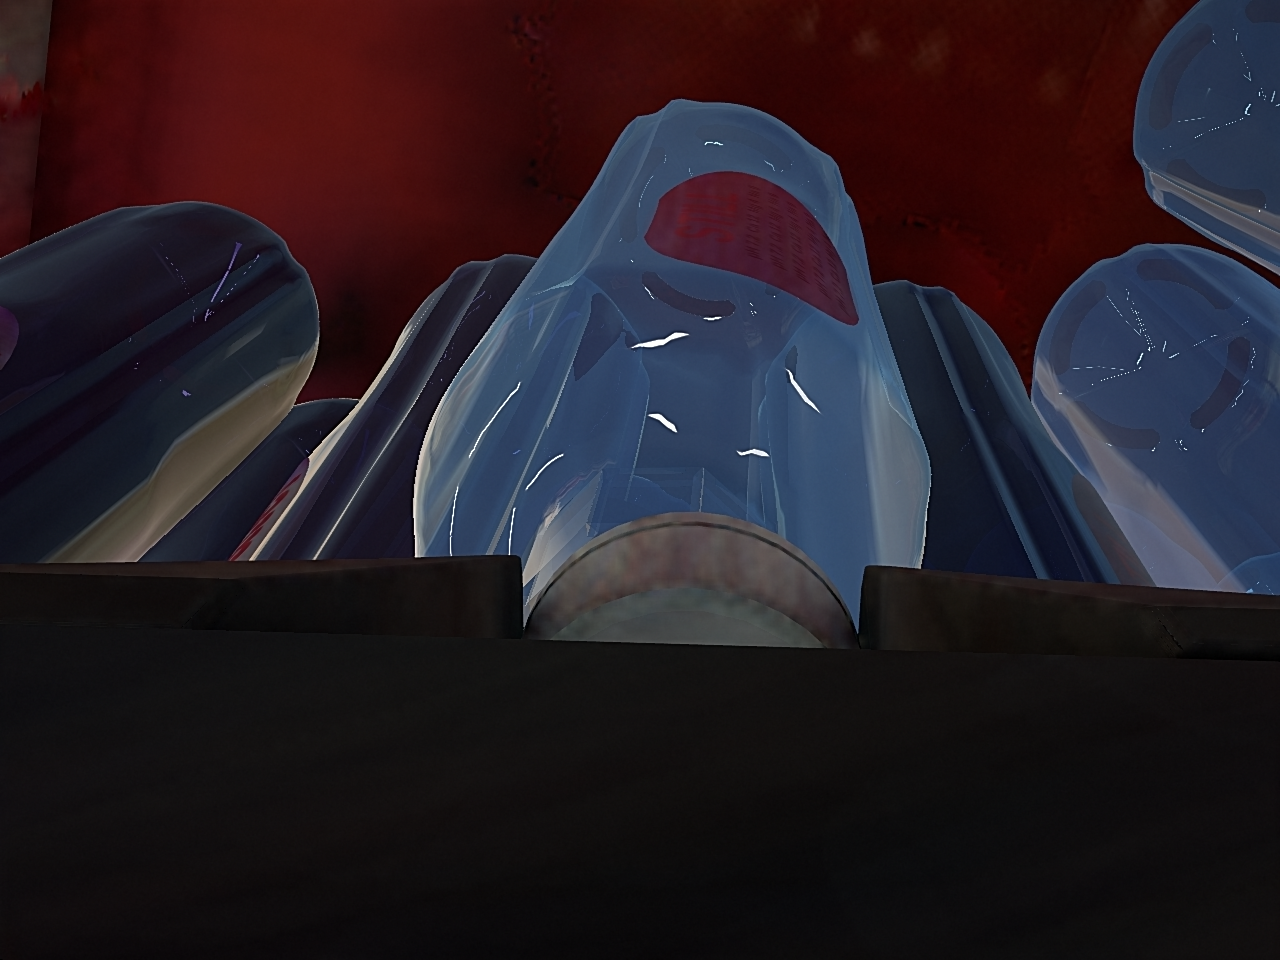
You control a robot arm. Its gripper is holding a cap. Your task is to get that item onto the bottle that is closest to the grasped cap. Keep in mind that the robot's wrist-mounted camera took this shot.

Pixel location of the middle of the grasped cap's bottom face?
(689, 674)
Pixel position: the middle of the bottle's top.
(647, 645)
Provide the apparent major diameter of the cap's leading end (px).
342 px
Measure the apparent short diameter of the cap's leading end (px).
316 px
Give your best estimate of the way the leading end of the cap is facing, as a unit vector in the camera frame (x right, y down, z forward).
[0.05, -0.26, 0.96]
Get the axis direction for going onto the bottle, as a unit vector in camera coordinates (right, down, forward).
[0.07, -0.34, 0.94]
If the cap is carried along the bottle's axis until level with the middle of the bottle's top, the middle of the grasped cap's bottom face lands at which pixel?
(691, 663)
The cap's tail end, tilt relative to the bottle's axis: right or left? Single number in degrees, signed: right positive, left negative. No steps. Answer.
1
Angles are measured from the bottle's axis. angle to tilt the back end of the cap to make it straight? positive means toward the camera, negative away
-4°
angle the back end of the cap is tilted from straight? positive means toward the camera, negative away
+4°
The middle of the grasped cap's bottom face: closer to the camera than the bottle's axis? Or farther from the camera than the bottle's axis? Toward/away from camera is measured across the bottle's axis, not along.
farther
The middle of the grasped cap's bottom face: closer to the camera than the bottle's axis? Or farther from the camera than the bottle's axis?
farther
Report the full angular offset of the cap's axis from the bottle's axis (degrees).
5 degrees
